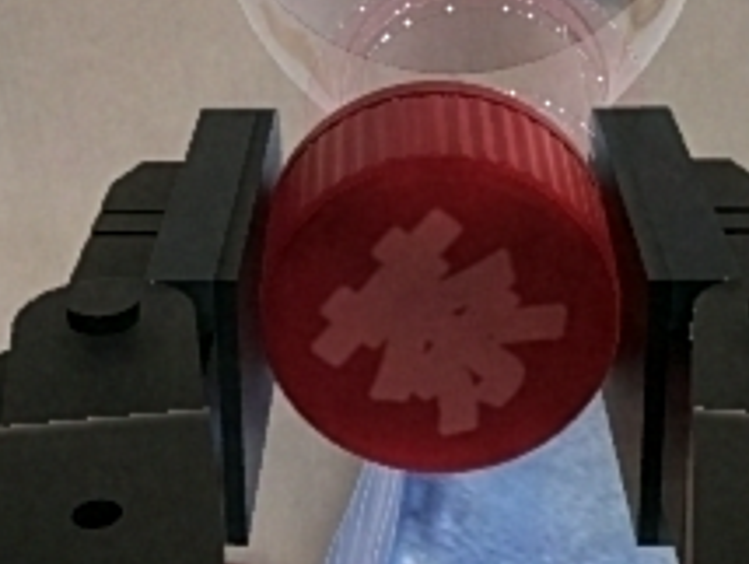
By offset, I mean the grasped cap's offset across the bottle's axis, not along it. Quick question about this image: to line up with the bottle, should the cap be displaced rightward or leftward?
It should be displaced rightward.
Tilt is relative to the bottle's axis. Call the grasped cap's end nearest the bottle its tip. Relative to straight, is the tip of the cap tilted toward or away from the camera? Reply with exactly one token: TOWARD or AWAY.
AWAY
